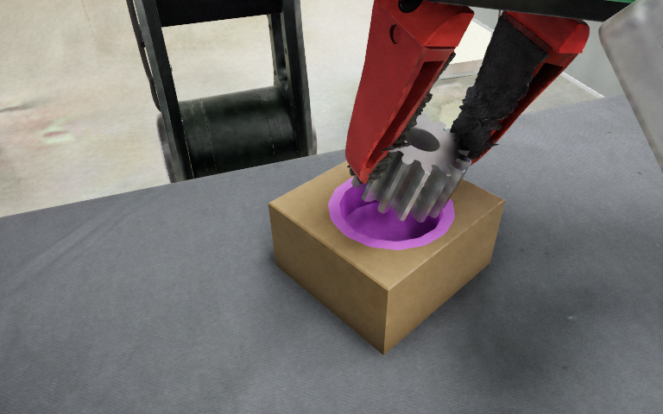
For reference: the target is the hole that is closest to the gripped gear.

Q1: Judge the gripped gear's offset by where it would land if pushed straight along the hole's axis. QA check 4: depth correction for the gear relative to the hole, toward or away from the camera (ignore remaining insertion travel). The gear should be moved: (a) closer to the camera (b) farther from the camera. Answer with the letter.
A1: a

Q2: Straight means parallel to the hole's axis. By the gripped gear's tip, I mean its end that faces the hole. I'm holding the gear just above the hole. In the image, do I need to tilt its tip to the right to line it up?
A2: Yes

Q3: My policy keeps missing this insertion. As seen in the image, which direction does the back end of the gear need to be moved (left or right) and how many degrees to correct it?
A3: Left, 18 degrees

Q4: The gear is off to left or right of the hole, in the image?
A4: Right
